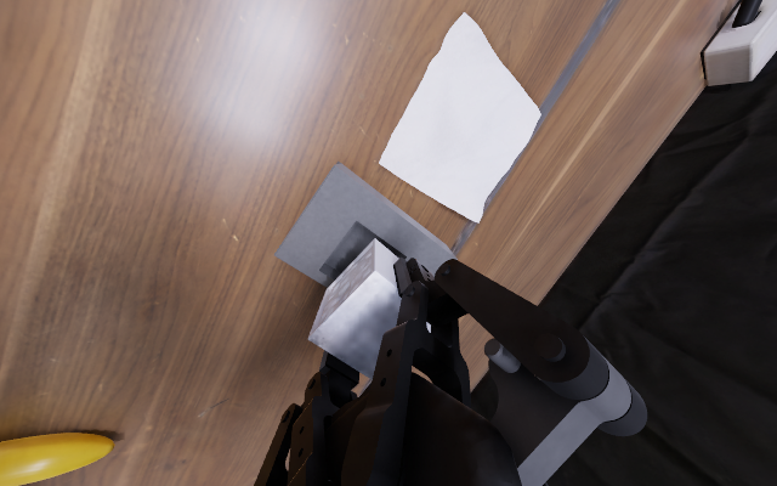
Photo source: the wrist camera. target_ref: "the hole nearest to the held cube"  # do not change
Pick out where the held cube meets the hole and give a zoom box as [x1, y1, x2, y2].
[290, 220, 490, 420]
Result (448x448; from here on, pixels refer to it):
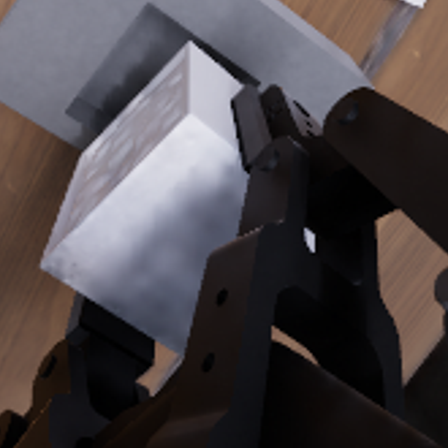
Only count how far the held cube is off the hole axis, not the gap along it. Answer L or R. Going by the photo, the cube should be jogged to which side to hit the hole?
L
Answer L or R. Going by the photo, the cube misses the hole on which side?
R
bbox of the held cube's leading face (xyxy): [79, 39, 304, 239]
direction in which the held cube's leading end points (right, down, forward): [-0.06, -0.33, 0.94]
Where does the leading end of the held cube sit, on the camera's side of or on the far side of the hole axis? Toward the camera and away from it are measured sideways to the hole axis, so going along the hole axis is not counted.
far side
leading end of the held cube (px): (193, 146)
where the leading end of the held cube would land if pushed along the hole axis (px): (193, 105)
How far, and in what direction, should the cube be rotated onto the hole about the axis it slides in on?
5 degrees counterclockwise
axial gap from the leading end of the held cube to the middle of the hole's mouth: 30.9 mm
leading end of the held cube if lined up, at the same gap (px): (157, 138)
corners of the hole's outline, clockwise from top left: (147, 1), (261, 82), (175, 182), (63, 112)
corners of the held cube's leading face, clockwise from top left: (189, 39), (304, 137), (196, 239), (79, 155)
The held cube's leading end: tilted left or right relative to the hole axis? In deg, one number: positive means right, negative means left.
0
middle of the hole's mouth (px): (162, 97)
